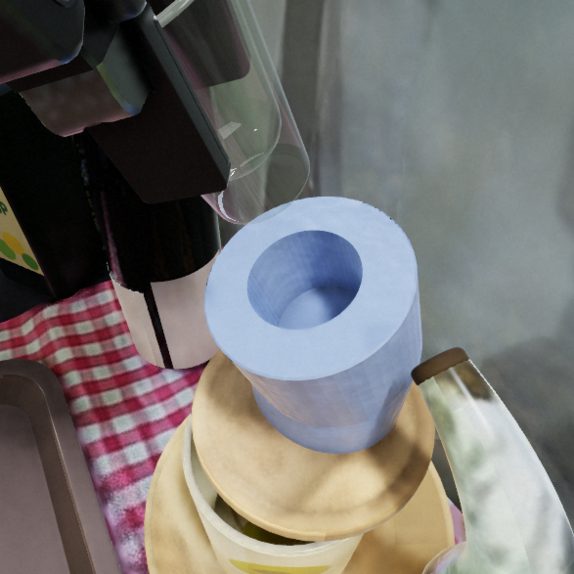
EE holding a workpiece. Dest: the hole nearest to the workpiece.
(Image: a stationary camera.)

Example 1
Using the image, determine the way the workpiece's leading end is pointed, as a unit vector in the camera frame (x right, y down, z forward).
[0.44, 0.51, 0.73]
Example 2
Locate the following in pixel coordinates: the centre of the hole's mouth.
[302, 276]
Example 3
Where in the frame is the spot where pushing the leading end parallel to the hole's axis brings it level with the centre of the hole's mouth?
[284, 235]
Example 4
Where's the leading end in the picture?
[263, 186]
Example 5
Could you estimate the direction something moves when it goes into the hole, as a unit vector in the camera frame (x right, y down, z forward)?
[0.32, 0.53, 0.79]
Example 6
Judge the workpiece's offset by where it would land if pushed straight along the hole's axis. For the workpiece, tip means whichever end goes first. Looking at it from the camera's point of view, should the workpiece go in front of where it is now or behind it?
front
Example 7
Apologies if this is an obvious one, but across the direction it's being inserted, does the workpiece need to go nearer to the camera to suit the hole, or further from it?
nearer
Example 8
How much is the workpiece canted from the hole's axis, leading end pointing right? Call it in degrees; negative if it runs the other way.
7
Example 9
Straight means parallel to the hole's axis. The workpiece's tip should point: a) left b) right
a
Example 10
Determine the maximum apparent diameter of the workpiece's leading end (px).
104 px
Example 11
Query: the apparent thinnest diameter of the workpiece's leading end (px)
63 px
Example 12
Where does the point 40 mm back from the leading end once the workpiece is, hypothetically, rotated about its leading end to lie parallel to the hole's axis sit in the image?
[206, 58]
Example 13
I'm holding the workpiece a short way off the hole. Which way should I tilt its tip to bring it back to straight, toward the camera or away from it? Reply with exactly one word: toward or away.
away
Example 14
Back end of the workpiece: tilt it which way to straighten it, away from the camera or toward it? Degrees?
Toward the camera, 3°
